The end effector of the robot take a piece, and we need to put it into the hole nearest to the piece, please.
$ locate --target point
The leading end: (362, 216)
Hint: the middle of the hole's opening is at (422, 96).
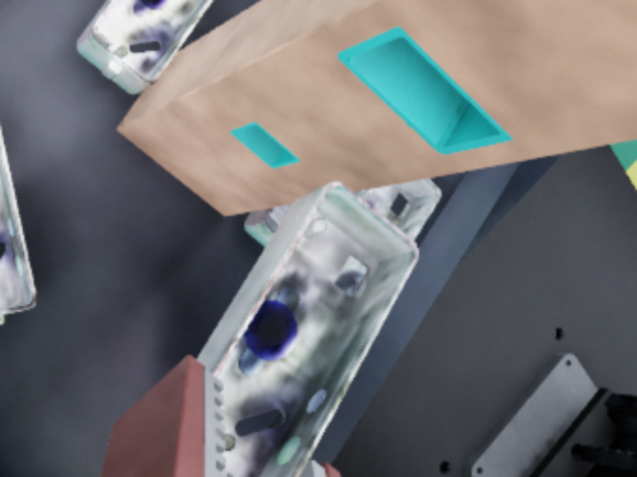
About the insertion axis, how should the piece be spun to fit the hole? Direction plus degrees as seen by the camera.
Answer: CW 7°

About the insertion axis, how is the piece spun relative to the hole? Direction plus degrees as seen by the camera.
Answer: CCW 7°

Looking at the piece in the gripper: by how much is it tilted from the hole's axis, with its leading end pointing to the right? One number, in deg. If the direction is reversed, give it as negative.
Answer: 0

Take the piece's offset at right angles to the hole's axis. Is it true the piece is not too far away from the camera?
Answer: No

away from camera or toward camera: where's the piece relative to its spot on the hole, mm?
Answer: away from camera, 14.1 mm
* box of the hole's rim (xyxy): [345, 35, 501, 148]
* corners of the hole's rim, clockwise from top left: (345, 60), (402, 35), (501, 134), (439, 148)
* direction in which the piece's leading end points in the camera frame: [0.49, -0.80, 0.34]
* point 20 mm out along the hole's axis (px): (369, 183)
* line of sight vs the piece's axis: 63°
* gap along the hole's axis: 20.2 mm
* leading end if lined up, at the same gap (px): (369, 184)
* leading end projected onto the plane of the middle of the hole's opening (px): (412, 133)
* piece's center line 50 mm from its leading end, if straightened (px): (228, 442)
